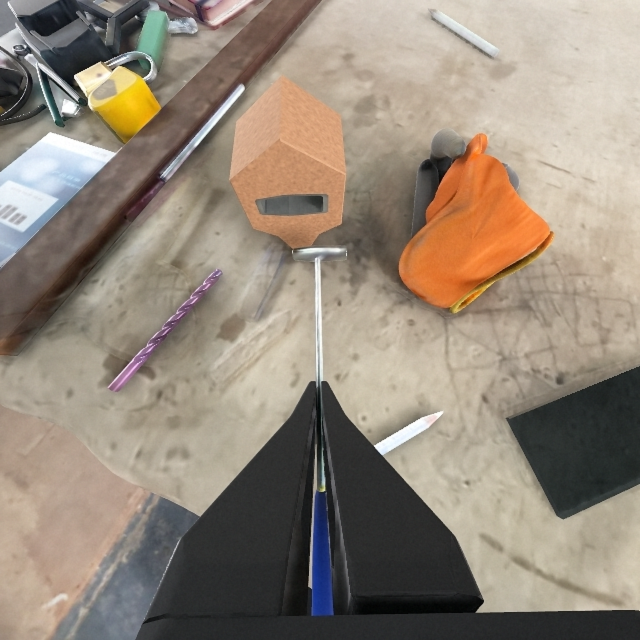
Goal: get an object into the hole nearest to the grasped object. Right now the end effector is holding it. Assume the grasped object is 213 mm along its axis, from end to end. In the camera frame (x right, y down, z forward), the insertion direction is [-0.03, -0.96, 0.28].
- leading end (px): [319, 247]
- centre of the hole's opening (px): [292, 205]
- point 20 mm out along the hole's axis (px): [292, 229]
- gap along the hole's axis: 24.0 mm
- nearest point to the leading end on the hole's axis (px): [292, 234]
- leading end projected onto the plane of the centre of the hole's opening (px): [318, 220]

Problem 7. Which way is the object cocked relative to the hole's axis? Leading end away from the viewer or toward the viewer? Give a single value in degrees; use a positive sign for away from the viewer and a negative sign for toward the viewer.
6

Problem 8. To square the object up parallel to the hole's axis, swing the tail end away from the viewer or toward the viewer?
away

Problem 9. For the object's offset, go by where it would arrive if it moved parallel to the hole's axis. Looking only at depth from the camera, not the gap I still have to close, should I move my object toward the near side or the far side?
Toward the near side.

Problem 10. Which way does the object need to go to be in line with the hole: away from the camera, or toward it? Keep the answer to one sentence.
It needs to go toward the camera.

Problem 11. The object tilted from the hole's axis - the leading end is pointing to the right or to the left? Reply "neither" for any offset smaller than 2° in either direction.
neither

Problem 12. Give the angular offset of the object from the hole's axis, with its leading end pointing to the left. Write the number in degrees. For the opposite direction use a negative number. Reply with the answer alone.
-1
